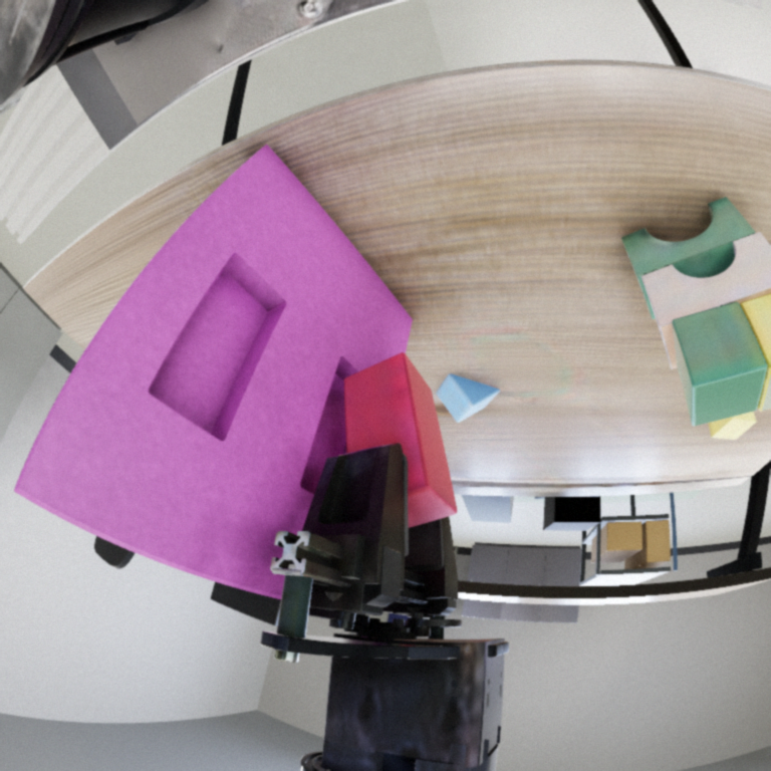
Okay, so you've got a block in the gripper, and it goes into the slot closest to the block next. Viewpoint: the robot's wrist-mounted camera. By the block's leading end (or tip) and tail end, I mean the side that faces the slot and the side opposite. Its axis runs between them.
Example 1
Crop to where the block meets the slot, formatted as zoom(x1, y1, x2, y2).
zoom(170, 230, 570, 630)
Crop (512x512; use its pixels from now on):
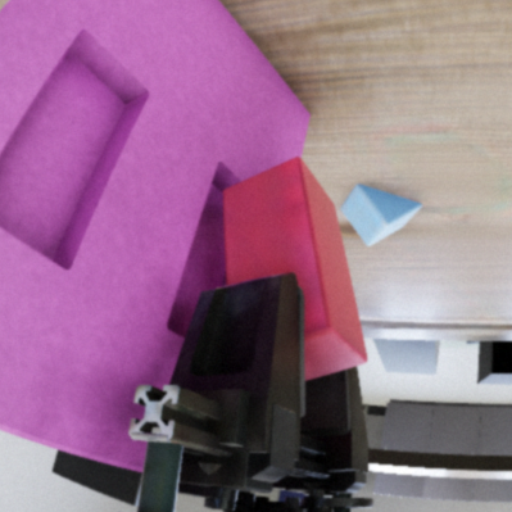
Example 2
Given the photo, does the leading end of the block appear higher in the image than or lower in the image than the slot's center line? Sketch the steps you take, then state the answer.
Leading end at [249, 286], slot at [223, 258]
Gap along the axis ≈ 11.1 mm
Pushed straight in, it lands at [222, 288]
Its miss has a component of 29.2 px down in the image
Scale that way ≈ 3.02 px/mm
Offset = 29.2 / 3.02 = 9.7 mm
Answer: Lower
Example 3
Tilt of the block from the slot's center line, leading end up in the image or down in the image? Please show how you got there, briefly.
Leading end at [249, 286]
20 mm back along its center line: [306, 265]
If it were straight, that would be at [303, 282]
The difference has a component of 16.1 px up in the image
At about 3.37 px/mm, that's 16.1 / 3.37 = 4.8 mm
Its tail end leans asin(4.8 / 20) = 14° that way, so its leading end points down in the image
Answer: Down
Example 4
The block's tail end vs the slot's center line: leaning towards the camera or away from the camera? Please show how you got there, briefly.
If it were straight, the block would be seen about 52° from end-on
It's seen about 66° from end-on
Its tail end leans 66 - 52 = 14° away from the camera, so its leading end points towards the camera
Answer: Away
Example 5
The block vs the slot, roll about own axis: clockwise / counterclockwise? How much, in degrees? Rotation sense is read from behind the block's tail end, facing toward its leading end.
Counterclockwise, 1°
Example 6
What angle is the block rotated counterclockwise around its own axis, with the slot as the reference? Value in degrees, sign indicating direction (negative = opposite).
1
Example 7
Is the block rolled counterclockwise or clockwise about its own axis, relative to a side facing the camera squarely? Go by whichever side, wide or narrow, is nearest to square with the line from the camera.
Clockwise
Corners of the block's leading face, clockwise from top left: [221, 189], [263, 232], [280, 388], [228, 362]
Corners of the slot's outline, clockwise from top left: [219, 159], [267, 205], [228, 361], [165, 327]
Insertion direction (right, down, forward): [-0.82, 0.16, 0.55]
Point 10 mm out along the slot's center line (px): [246, 255]
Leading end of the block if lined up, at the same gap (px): [249, 255]
